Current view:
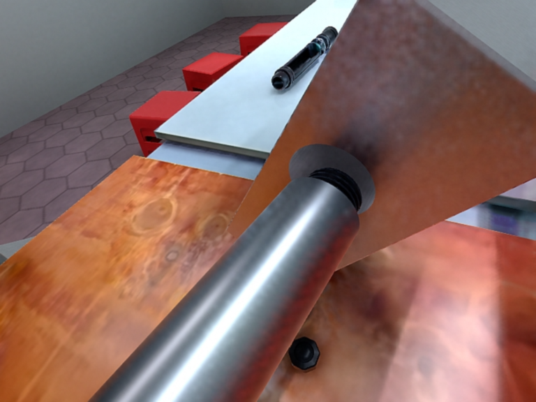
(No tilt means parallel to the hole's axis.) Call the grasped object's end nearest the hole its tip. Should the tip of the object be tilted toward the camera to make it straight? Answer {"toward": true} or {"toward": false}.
{"toward": true}
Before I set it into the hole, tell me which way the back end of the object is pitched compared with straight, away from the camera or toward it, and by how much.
Toward the camera by 1.8°
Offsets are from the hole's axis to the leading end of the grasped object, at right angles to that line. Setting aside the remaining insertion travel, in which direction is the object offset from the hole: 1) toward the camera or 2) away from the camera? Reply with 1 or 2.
1
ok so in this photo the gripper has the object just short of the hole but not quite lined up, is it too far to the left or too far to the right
too far to the right
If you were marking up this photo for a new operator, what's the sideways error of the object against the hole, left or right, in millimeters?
Right, 3.1 mm
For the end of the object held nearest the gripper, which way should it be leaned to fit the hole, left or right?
right
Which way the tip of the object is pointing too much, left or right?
It points too much to the right.
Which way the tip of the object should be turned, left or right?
It should be turned to the left.
